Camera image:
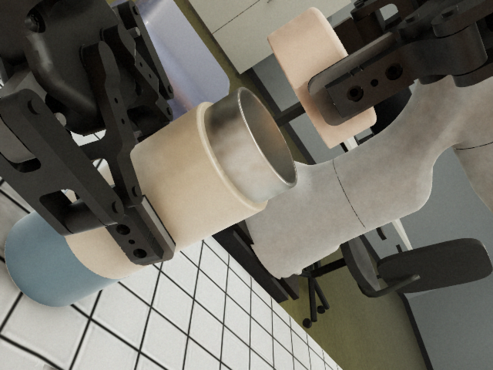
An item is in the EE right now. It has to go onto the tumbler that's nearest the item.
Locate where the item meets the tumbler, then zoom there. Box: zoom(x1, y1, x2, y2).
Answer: zoom(180, 0, 450, 270)
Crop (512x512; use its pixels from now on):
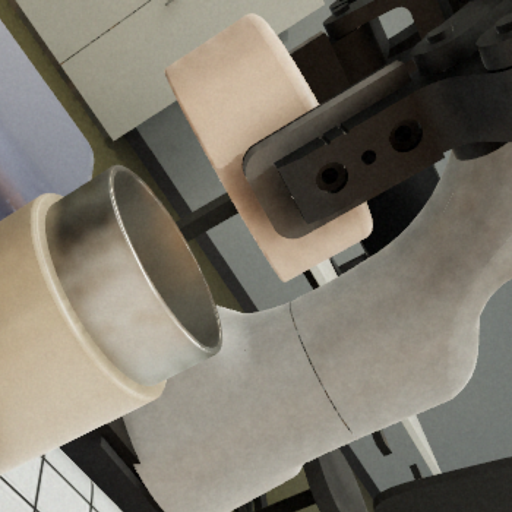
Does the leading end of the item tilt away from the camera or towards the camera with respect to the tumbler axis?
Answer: towards
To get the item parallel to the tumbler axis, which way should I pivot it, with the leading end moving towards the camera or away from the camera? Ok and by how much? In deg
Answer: away, 5.2°
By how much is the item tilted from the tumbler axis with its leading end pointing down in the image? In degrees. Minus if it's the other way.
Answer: 0.7
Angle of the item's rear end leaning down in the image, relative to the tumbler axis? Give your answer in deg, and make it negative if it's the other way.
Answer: -0.7
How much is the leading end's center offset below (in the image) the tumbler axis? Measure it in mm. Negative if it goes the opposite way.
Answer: -11.0
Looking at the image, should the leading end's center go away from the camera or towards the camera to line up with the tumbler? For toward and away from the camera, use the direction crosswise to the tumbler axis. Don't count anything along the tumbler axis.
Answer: towards
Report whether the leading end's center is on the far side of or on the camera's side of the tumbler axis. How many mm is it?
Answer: far side, 9.7 mm
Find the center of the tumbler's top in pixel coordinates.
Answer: (170, 258)
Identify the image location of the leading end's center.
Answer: (225, 178)
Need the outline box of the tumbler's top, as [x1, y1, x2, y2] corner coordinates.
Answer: [109, 163, 223, 353]
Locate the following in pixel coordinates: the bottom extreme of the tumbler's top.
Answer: (222, 350)
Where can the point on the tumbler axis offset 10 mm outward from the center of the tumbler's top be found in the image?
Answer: (203, 239)
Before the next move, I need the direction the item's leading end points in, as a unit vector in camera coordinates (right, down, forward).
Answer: [-0.84, 0.47, 0.26]
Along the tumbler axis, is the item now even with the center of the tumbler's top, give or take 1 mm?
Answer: no
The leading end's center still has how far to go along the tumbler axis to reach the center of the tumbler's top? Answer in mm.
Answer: 21.2 mm
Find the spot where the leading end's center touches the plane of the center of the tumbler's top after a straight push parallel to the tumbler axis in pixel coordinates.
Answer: (157, 218)
